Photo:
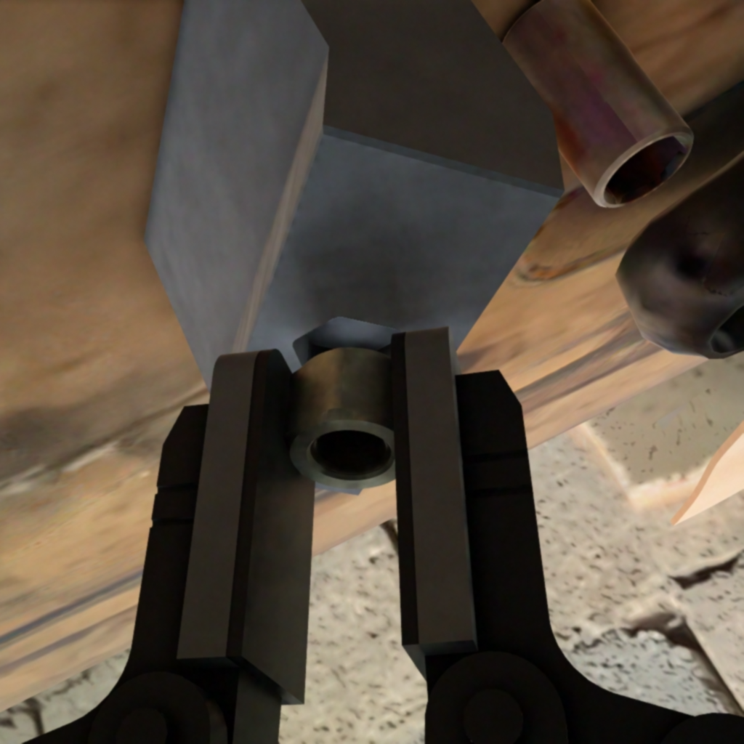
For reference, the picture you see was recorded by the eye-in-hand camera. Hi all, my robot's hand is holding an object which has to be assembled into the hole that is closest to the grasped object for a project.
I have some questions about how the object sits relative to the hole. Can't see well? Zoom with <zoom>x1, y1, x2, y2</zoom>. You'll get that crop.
<zoom>140, 90, 550, 500</zoom>
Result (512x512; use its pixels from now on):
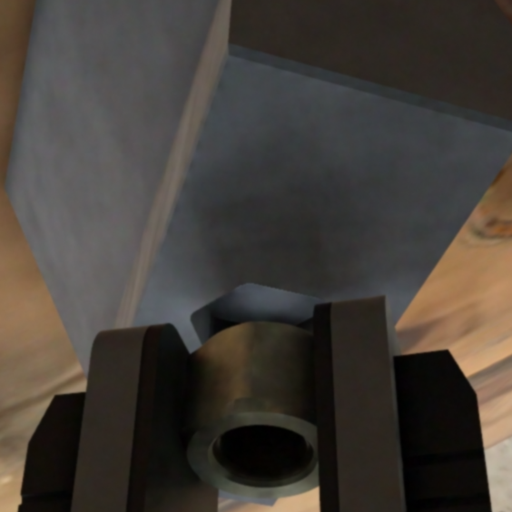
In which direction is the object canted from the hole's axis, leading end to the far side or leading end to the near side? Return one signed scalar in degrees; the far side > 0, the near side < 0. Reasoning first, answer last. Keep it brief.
Leading end at [267, 368]
10 mm back along its center line: [263, 448]
If it were straight, that would be at [263, 453]
The difference has a component of 4.1 px to the near side
At about 5.22 px/mm, that's 4.1 / 5.22 = 0.8 mm
Its rear end leans asin(0.8 / 10) = 5° that way, so its leading end points to the far side
Final answer: 5
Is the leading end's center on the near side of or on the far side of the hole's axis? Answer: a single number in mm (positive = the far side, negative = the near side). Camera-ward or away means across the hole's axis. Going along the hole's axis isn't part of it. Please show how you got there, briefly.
Leading end at [267, 368], hole at [265, 331]
Gap along the axis ≈ 11.0 mm
Pushed straight in, it lands at [270, 285]
Its miss has a component of 46.0 px to the near side
Scale that way ≈ 5.49 px/mm
Offset = 46.0 / 5.49 = 8.4 mm
Final answer: -8.4
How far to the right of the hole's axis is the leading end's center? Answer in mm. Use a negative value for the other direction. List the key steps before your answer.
Leading end at [267, 368], hole at [265, 331]
Gap along the axis ≈ 11.0 mm
Pushed straight in, it lands at [270, 285]
Its miss has a component of 3.7 px right
Scale that way ≈ 8.95 px/mm
Offset = 3.7 / 8.95 = 0.4 mm
Final answer: 0.4
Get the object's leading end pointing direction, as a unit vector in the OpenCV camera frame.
[0.03, -0.76, 0.64]
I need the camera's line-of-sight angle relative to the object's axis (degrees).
51°
